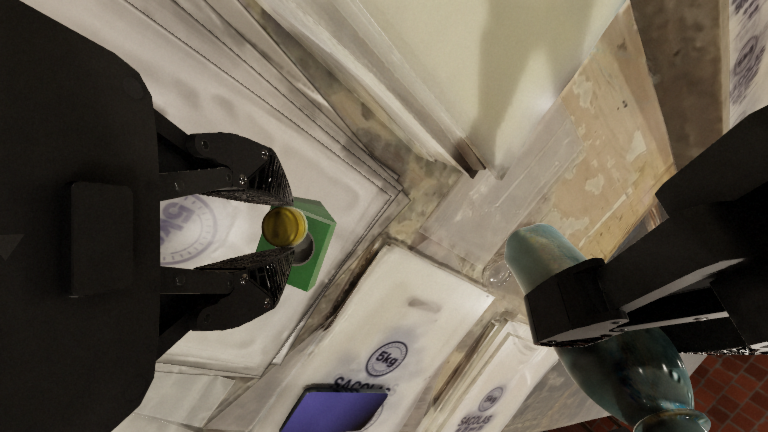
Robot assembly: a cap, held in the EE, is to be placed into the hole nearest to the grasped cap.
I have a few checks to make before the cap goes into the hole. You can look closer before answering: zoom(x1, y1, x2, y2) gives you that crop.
zoom(240, 180, 390, 330)
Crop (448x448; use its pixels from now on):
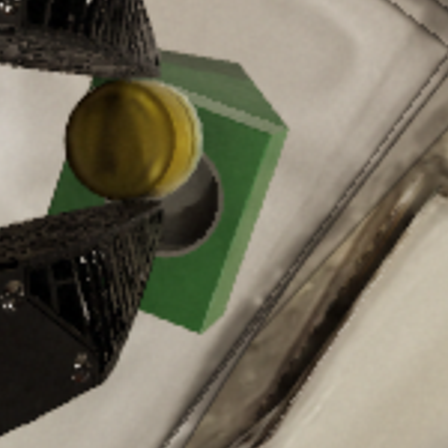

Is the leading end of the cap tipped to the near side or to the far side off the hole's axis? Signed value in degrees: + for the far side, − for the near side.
-1

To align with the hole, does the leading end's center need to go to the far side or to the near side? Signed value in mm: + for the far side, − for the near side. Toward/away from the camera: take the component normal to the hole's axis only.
6.3

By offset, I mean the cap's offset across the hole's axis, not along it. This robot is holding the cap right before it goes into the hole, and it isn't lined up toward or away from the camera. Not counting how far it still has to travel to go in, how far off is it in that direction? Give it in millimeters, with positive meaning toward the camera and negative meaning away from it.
+6.3 mm

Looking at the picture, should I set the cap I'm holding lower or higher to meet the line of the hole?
lower

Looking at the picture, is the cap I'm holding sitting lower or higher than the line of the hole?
higher

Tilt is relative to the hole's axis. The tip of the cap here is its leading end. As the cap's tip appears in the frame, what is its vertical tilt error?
Tip tilted down

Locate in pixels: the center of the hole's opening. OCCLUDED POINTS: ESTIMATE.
(163, 196)

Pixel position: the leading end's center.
(146, 139)

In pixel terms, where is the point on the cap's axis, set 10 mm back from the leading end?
(126, 140)

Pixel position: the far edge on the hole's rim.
(112, 212)

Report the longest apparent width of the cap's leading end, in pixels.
118

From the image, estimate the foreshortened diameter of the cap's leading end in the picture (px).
111

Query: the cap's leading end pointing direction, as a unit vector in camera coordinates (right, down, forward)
[0.12, 0.03, 0.99]

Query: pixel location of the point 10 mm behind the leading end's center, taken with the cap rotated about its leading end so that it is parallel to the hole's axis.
(128, 143)

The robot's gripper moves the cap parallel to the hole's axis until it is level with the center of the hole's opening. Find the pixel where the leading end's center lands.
(169, 135)

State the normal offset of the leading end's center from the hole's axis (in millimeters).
16.0

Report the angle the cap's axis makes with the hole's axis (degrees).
5
